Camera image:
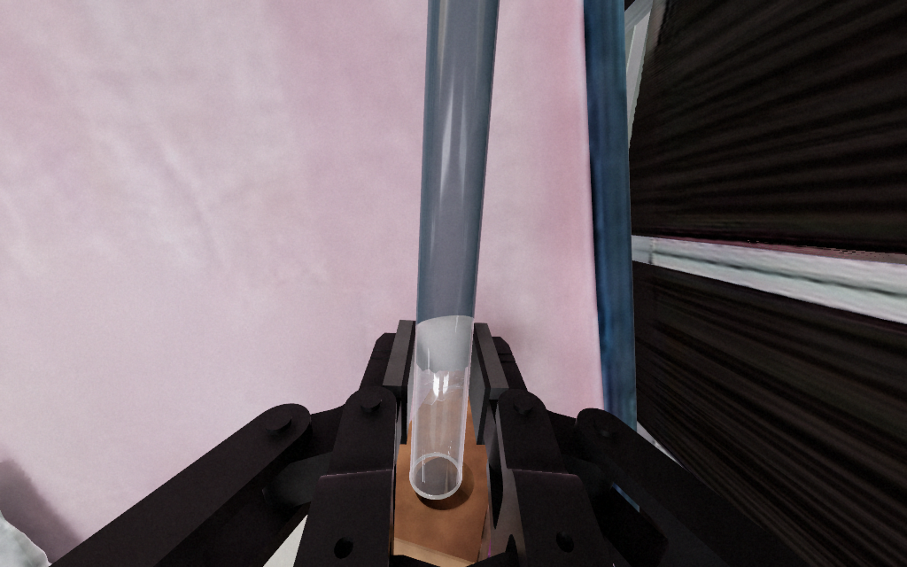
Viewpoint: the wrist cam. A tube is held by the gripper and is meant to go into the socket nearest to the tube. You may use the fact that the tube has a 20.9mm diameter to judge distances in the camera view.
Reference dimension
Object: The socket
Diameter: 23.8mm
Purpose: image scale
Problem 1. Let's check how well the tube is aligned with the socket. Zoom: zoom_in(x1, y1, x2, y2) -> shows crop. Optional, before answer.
zoom_in(280, 280, 560, 560)
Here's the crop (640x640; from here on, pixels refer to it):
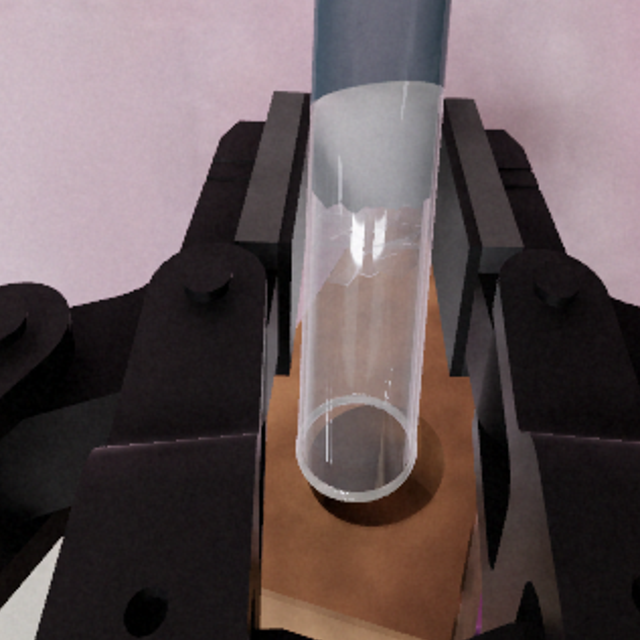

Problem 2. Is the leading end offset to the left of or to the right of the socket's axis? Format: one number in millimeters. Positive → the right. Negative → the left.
-3.3

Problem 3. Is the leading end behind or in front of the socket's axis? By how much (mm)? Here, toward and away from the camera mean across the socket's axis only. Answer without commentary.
0.5 mm behind

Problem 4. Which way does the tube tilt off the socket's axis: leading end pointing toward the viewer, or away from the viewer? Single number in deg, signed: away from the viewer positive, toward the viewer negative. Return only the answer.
0
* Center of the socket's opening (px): [375, 459]
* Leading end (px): [356, 448]
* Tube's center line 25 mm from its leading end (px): [364, 321]
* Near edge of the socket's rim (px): [379, 526]
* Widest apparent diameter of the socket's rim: 139 px
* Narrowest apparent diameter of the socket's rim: 121 px
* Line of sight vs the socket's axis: 43°
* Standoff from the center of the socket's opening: 2.0 mm
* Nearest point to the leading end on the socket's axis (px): [375, 449]
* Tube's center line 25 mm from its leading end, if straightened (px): [352, 322]
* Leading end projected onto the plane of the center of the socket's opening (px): [356, 457]
